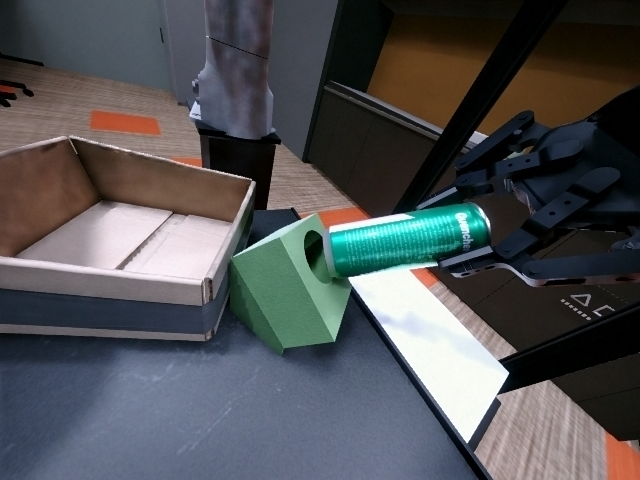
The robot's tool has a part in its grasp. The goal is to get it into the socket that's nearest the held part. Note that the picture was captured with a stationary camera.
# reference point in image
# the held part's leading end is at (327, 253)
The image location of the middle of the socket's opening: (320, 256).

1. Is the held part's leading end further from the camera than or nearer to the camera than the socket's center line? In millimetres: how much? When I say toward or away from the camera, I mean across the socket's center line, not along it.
Can't tell exactly from this view: probably between 3.0 mm nearer and 8.0 mm further. I'd look again from closer, or from another side.
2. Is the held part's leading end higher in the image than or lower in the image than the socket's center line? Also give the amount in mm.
0.4 mm higher
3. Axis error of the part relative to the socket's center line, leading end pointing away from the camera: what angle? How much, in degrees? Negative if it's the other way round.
-17
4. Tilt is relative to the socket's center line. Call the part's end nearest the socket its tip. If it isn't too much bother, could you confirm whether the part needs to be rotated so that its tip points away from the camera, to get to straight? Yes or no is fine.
Yes
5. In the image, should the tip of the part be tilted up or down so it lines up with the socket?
down
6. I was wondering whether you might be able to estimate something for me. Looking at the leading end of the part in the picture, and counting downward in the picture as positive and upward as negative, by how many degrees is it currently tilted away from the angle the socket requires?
-10°
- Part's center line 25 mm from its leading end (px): (352, 249)
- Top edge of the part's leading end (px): (323, 230)
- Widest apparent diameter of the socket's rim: 56 px
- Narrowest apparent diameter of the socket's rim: 25 px
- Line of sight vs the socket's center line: 64°
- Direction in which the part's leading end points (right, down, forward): [-0.97, 0.16, 0.16]
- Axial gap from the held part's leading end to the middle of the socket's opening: 8.5 mm
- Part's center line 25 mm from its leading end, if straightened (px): (350, 245)
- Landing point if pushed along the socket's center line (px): (320, 255)
